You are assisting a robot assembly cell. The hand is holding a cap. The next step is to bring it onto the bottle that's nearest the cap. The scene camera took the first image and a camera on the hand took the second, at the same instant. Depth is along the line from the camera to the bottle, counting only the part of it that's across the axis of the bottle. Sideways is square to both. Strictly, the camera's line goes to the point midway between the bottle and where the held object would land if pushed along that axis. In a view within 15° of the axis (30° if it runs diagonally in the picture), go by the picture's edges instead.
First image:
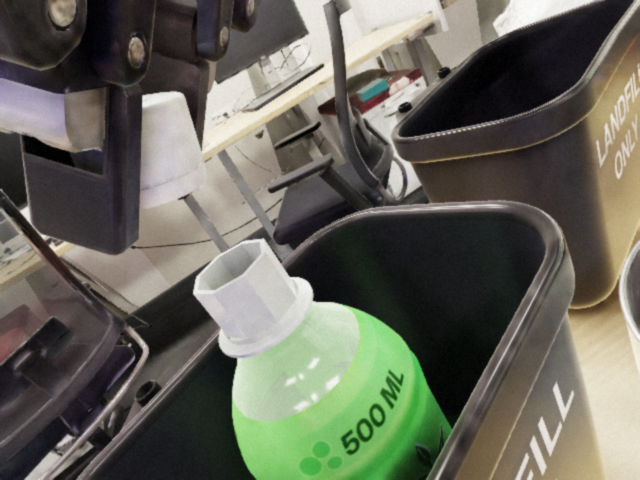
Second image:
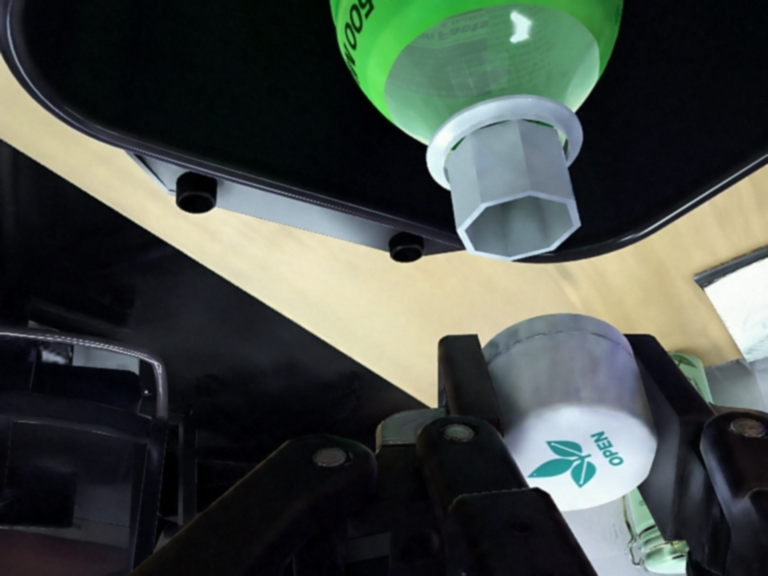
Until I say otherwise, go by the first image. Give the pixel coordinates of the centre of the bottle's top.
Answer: (229, 265)
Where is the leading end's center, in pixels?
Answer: (149, 189)
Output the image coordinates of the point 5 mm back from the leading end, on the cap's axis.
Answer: (142, 170)
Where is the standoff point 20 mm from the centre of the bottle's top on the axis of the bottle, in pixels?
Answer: (186, 207)
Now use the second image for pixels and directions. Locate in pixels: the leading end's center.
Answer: (551, 370)
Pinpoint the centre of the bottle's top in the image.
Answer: (519, 228)
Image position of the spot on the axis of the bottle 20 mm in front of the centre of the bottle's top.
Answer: (536, 318)
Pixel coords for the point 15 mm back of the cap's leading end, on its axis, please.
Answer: (564, 435)
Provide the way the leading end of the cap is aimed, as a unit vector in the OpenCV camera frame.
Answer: [-0.01, -0.66, 0.75]
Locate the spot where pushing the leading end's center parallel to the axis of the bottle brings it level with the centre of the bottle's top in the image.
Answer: (525, 240)
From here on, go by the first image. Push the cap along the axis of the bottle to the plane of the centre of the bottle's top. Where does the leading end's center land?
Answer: (213, 274)
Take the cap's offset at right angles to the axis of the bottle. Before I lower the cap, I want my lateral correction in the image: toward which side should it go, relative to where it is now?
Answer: The right.
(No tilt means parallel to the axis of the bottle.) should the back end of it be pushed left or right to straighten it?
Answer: left
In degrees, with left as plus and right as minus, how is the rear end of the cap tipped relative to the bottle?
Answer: -17.2°
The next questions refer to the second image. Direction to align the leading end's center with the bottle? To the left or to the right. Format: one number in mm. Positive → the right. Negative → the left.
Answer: -1
